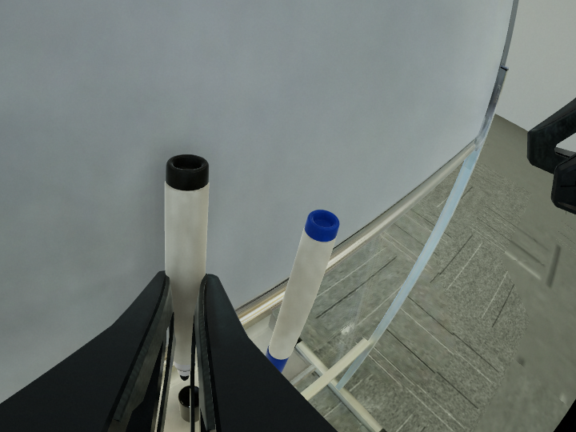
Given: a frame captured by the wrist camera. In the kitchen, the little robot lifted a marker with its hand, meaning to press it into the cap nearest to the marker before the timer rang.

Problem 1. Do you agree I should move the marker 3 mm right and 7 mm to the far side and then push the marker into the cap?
Not yet. That move goes the wrong way. Swing the marker's top 6° to the near side, pivoting on its leading end. Shift the marker 3 mm right and 7 mm to the near side. Then slide it straight in.
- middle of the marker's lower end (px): (184, 379)
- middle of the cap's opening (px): (191, 396)
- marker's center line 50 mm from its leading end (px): (185, 300)
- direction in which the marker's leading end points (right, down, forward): [-0.05, 0.88, 0.48]
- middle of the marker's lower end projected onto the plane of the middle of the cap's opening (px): (184, 381)
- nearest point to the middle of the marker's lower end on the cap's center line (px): (191, 394)
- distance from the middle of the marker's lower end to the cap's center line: 7 mm
